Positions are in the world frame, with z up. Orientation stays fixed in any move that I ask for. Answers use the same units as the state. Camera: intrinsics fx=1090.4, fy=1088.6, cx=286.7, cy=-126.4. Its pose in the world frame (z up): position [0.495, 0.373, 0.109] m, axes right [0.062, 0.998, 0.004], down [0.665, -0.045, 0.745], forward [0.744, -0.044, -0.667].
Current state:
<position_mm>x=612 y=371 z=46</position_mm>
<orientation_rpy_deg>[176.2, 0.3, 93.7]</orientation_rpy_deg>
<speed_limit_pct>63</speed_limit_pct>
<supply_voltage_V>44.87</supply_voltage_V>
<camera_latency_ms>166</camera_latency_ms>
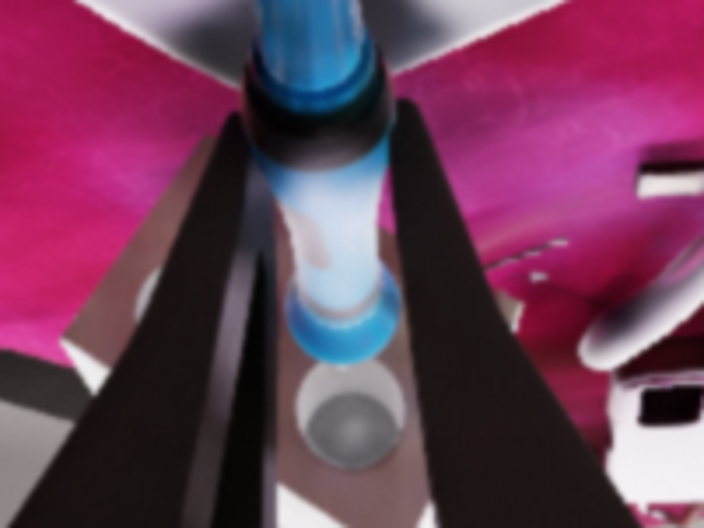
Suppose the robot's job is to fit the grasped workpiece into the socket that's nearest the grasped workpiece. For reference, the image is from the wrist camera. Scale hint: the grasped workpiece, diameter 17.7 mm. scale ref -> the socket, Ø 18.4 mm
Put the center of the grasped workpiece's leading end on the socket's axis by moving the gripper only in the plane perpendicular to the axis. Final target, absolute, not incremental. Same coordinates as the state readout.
x=612 y=371 z=52
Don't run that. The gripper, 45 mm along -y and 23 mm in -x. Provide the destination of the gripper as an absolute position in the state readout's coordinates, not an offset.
x=589 y=326 z=46
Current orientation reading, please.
[176.2, 0.3, 93.7]
